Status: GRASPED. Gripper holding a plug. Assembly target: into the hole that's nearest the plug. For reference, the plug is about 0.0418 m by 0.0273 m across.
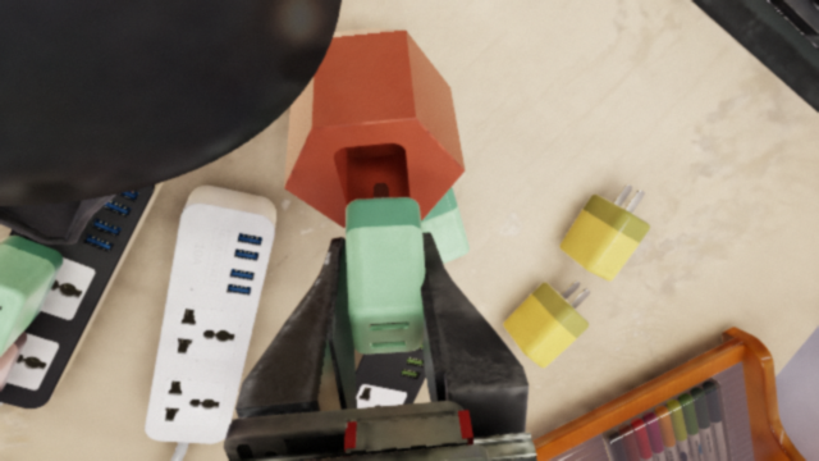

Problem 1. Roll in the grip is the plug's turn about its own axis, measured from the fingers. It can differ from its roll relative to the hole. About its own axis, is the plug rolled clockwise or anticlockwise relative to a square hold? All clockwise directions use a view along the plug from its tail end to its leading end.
clockwise

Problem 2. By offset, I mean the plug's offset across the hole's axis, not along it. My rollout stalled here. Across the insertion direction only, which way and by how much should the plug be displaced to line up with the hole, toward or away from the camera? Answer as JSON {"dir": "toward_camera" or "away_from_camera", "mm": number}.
{"dir": "toward_camera", "mm": 3}

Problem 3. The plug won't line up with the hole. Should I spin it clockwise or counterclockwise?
Spin it 6° counterclockwise.

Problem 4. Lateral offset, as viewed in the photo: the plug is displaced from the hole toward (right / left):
Right

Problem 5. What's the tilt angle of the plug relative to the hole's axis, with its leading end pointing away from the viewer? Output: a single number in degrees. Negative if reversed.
-1

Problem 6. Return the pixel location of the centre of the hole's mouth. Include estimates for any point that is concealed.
x=374, y=180

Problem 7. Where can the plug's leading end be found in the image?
x=380, y=193

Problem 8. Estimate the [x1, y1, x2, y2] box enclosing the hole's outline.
[330, 141, 411, 213]

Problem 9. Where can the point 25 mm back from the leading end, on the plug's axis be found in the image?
x=383, y=245

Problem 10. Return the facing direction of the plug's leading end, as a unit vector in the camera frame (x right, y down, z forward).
[-0.08, -0.84, 0.53]

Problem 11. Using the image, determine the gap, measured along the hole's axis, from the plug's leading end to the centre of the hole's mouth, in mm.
4

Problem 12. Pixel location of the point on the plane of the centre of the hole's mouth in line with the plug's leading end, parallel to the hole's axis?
x=380, y=185
